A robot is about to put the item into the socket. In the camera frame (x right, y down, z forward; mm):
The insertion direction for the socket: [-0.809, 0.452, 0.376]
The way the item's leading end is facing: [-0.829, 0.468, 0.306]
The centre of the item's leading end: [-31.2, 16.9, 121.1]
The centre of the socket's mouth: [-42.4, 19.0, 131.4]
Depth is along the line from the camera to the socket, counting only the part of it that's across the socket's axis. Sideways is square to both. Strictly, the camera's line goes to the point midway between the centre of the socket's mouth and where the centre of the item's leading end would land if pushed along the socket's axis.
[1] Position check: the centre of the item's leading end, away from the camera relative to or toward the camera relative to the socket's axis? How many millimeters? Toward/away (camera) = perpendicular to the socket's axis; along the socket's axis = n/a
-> toward, 5.6 mm
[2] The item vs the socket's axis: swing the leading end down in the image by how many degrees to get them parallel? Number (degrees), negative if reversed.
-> -0.2
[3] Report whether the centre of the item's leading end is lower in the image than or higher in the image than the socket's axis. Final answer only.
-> lower
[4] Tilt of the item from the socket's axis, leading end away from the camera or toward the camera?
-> toward
